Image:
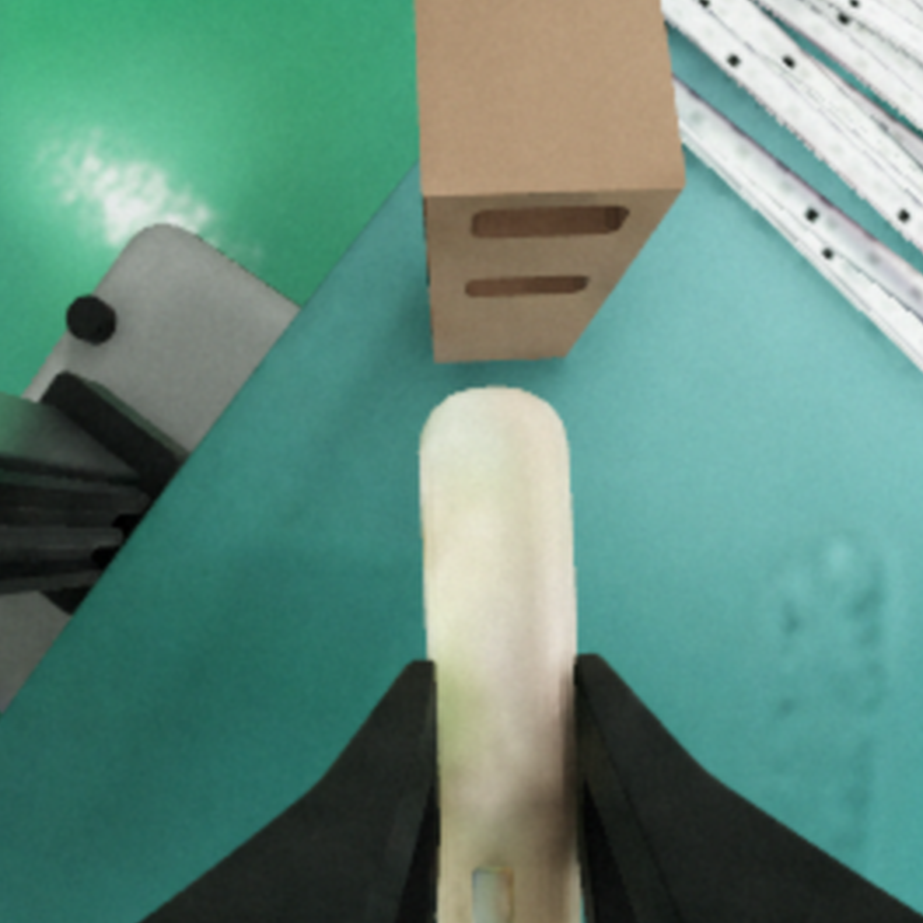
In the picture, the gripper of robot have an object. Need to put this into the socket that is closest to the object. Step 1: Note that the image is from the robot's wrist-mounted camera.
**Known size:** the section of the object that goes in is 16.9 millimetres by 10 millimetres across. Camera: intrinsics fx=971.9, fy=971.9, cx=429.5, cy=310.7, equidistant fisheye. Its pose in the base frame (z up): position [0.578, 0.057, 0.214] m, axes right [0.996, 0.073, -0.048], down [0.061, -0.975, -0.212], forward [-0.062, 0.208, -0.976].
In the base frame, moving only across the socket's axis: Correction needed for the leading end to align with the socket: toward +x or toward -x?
+x
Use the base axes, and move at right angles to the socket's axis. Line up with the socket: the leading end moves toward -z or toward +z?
+z
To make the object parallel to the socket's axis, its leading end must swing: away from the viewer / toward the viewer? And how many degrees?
Away, 0.3°
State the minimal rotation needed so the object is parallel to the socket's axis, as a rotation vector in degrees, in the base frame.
[0, 0, 0]
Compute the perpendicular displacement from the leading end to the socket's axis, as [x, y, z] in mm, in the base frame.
[7.8, 0.9, 3.9]
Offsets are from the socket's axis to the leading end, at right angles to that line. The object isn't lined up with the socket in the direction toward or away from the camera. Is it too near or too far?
Too far
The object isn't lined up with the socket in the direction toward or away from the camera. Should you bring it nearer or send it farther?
Nearer
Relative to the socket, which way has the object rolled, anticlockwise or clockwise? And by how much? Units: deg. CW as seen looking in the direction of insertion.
Anticlockwise, 22.6°
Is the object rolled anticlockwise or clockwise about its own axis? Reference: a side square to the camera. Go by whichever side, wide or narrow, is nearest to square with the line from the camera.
Anticlockwise
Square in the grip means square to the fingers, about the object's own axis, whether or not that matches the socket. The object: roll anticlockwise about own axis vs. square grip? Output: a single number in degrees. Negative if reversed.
19.9
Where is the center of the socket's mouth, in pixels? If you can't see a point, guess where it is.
(548, 222)
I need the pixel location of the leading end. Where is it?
(491, 389)
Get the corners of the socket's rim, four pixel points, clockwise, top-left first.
(471, 209), (634, 204), (616, 234), (469, 239)
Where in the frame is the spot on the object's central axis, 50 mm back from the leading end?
(505, 799)
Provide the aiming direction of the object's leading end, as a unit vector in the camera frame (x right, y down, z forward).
[-0.03, -0.98, 0.21]
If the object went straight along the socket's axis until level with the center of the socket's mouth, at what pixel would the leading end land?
(483, 234)
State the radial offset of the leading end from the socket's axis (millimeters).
9 mm
